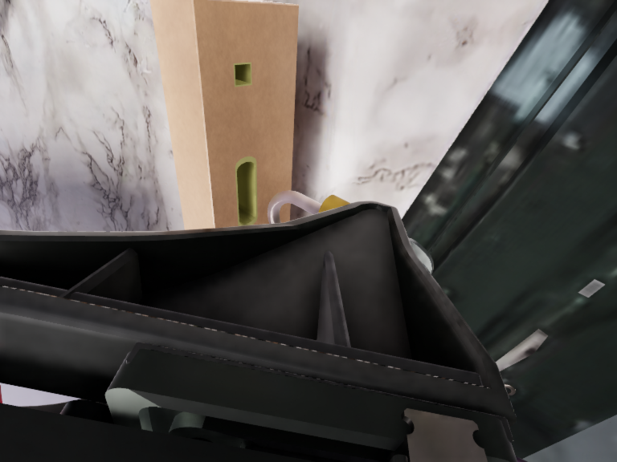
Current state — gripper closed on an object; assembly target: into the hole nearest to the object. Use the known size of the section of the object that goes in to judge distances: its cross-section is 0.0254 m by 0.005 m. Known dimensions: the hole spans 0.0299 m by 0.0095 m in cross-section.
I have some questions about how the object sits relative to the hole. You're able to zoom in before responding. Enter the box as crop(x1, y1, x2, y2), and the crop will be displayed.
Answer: crop(200, 130, 310, 240)
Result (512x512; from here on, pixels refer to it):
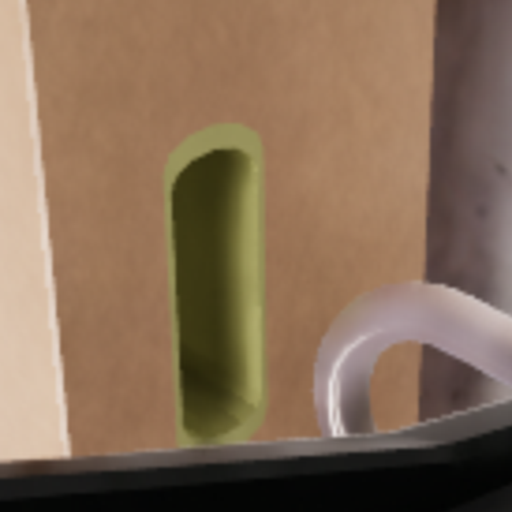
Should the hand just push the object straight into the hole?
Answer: Not yet. Swing the object's rear end 15 degrees nearer to the camera, pivoting on its leading end. Twist it 2 degrees anticlockwise, as seen from its rear end. Then slide it straight in.
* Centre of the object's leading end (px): (320, 358)
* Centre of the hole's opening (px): (219, 299)
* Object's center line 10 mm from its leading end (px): (411, 408)
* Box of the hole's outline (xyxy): [171, 149, 260, 438]
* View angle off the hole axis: 44 degrees
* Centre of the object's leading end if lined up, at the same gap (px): (319, 359)
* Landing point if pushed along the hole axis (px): (220, 298)
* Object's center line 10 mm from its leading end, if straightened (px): (396, 403)
